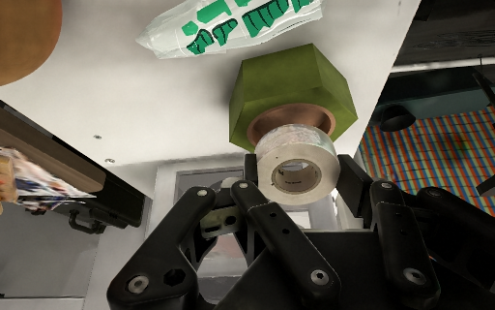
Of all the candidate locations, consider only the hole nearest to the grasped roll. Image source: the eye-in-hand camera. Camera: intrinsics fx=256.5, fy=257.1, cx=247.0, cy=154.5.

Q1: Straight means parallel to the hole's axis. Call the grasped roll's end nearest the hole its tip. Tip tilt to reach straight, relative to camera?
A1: 22° toward the camera.
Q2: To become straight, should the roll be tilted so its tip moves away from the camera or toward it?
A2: It should be tilted so its tip moves toward the camera.
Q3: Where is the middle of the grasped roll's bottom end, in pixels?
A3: [293, 157]
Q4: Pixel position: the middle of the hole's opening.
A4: [290, 131]
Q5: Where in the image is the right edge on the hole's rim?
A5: [331, 125]
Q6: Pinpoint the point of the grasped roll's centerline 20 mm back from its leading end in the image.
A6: [296, 177]
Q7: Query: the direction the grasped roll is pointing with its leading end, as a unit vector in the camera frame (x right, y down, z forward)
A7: [0.06, -0.64, 0.77]
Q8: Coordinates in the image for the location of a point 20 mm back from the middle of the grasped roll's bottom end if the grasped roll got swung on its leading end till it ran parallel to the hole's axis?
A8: [297, 184]
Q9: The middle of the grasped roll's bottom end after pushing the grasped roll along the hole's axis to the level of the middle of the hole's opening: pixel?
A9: [289, 131]
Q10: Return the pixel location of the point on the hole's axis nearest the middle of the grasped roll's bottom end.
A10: [294, 157]
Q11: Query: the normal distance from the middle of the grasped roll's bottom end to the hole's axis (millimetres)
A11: 0.4 mm
